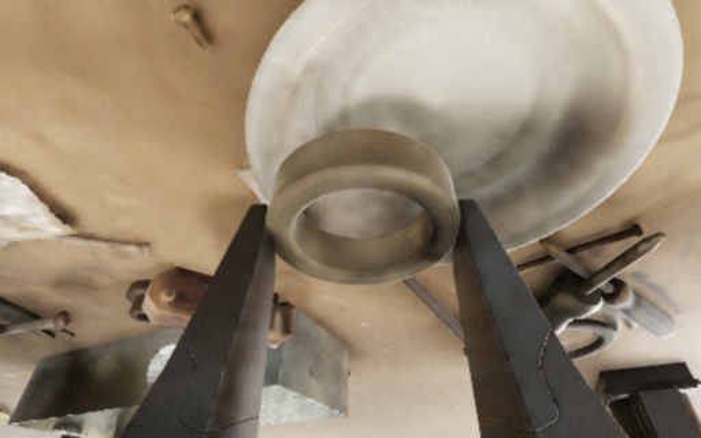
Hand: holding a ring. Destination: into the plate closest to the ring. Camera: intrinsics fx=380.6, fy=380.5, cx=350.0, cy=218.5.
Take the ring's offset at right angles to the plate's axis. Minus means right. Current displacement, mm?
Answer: 24 mm
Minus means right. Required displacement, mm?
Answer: -24 mm
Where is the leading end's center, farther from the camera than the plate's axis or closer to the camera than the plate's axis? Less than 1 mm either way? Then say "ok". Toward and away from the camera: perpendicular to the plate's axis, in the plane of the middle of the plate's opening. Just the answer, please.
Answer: farther
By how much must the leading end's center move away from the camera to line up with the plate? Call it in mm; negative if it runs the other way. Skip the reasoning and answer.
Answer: -5
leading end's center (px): (361, 199)
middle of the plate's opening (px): (446, 163)
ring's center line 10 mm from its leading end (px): (362, 227)
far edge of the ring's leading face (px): (374, 248)
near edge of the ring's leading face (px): (343, 128)
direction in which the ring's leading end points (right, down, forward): [0.00, -0.77, 0.63]
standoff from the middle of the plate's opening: 4 mm
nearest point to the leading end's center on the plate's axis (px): (449, 174)
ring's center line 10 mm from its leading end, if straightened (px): (362, 227)
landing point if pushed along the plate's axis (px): (361, 188)
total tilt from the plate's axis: 1°
